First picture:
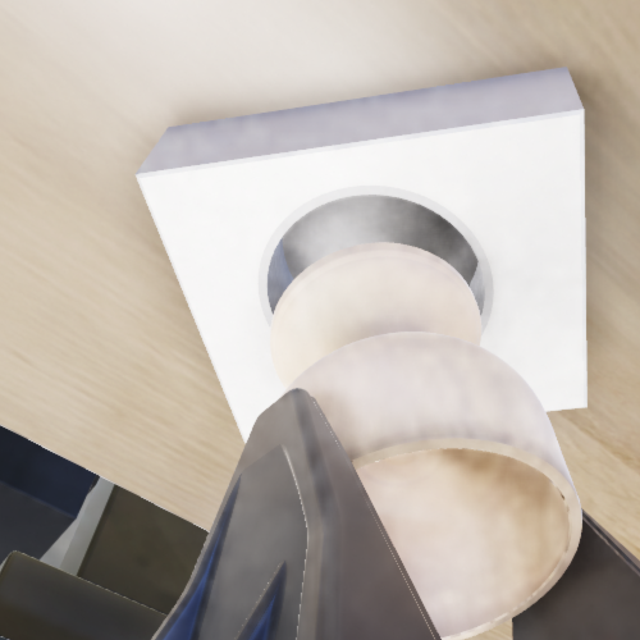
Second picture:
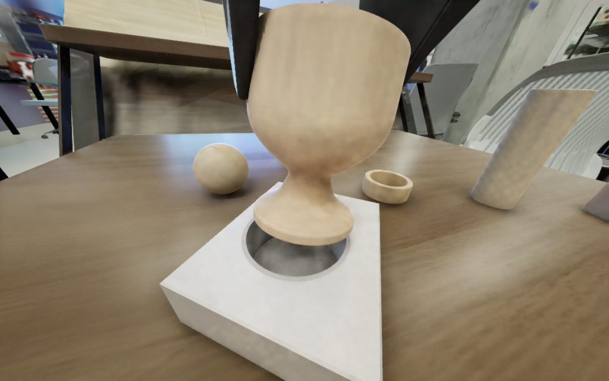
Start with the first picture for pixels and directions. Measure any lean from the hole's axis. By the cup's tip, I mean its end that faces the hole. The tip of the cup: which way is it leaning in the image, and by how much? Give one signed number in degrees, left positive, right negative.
11°
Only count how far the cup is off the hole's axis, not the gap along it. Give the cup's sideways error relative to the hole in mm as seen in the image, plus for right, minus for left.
+0.8 mm
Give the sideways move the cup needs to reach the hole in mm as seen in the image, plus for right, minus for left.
-0.8 mm
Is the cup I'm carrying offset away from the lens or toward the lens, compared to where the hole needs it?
It's offset away from the lens.
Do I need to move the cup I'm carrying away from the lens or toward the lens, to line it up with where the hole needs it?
I need to move it toward the lens.
